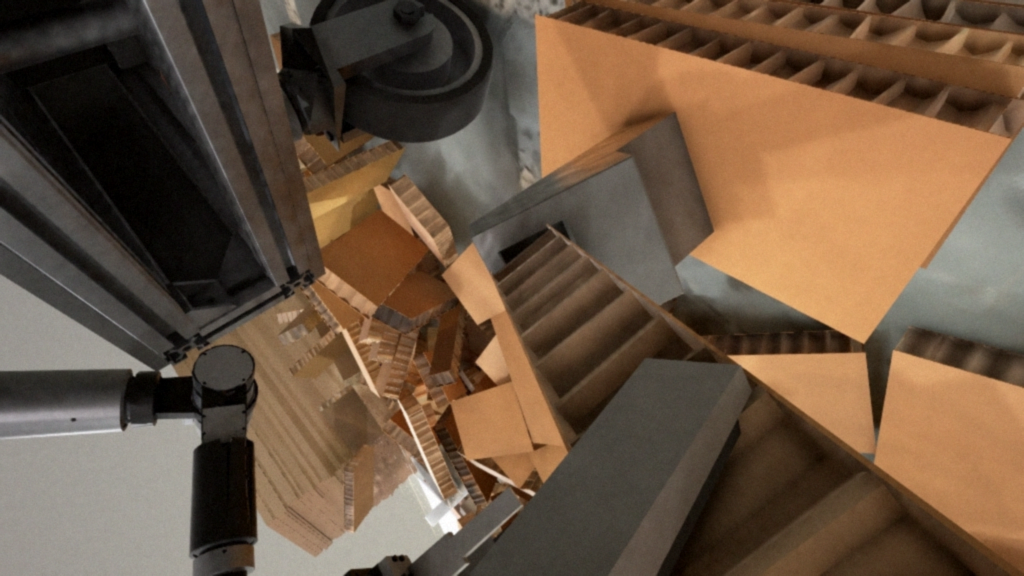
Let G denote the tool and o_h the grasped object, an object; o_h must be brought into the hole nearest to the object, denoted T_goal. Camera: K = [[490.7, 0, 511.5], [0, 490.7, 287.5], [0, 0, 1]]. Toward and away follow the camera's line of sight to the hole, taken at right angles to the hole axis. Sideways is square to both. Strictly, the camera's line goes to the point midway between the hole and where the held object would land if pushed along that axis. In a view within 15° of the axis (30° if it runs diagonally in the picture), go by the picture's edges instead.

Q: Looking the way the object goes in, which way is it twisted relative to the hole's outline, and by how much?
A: Counterclockwise, 12°
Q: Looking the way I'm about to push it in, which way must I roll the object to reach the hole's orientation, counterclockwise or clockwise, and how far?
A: Clockwise, 12°.
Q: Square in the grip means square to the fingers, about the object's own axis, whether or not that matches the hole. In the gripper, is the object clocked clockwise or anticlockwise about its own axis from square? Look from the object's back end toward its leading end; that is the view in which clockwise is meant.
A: Anticlockwise
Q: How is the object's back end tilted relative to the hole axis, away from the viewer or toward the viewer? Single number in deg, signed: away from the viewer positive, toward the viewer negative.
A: -1
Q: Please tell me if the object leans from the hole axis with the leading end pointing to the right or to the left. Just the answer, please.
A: Left
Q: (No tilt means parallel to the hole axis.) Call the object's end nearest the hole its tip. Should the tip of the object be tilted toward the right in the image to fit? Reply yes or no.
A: yes
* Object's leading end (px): (540,275)
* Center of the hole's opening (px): (546,267)
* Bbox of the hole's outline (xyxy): [497, 218, 593, 313]
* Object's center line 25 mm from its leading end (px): (557,296)
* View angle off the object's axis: 20°
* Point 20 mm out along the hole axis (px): (557,285)
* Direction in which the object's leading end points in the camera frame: [-0.16, -0.29, 0.94]
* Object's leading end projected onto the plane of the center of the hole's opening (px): (538,270)
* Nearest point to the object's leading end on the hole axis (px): (549,271)
